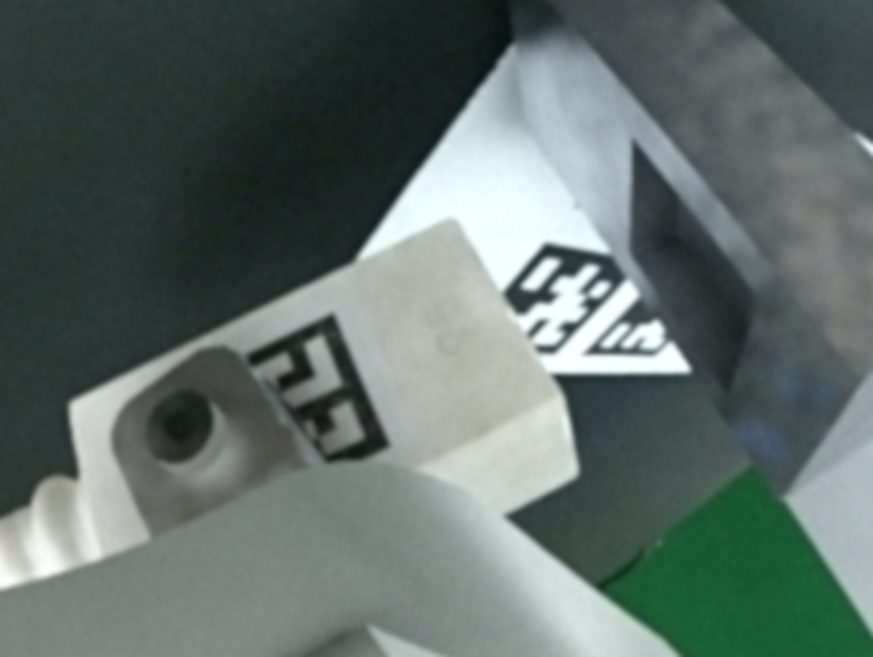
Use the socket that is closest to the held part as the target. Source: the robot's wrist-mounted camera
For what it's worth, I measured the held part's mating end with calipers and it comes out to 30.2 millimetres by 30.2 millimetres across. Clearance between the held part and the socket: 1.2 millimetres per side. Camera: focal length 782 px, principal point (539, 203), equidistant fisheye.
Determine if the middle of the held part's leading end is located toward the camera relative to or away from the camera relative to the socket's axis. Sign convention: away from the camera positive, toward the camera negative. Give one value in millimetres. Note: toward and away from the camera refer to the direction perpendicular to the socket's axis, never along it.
-8.8

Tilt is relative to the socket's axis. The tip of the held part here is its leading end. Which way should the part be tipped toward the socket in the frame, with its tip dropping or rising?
dropping

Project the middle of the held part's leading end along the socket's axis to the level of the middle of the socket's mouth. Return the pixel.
(701, 262)

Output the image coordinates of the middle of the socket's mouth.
(683, 272)

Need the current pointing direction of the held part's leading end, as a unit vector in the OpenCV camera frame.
[0.88, -0.43, 0.21]

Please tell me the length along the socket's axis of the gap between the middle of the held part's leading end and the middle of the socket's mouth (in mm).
29.1 mm

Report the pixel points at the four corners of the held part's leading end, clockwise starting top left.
(454, 211), (565, 398), (580, 476), (489, 320)

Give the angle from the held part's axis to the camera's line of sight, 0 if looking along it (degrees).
84°

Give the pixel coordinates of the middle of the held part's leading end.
(520, 352)
